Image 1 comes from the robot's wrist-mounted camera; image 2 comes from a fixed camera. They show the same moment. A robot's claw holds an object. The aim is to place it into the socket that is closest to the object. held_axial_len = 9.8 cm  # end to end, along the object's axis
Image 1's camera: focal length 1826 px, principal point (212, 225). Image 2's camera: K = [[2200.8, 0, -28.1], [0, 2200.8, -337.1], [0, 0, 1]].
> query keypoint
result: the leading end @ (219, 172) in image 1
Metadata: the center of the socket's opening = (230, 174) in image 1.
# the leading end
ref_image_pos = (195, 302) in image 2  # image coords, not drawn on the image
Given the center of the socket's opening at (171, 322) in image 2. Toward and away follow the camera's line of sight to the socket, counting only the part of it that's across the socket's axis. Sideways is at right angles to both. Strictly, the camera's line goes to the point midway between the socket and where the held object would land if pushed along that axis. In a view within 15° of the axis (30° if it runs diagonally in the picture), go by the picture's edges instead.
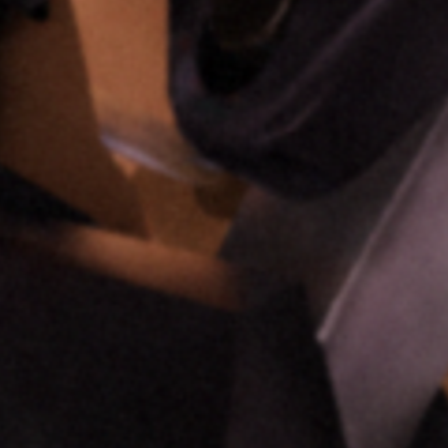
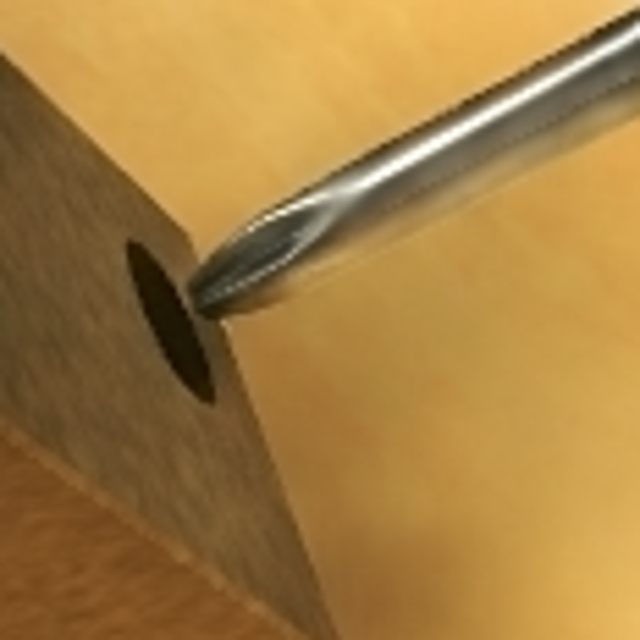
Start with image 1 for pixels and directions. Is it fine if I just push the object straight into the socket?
Yes. It's lined up and straight, so push it straight in.
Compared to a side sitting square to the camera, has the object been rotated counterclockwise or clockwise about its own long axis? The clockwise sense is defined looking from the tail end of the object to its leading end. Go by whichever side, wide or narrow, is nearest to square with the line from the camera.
Clockwise
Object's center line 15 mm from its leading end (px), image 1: (138, 134)
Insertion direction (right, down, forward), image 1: [0.65, 0.29, 0.71]
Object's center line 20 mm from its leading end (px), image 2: (459, 162)
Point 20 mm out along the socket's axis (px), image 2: (436, 188)
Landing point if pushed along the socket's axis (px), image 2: (166, 316)
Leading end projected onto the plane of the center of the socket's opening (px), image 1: (231, 178)
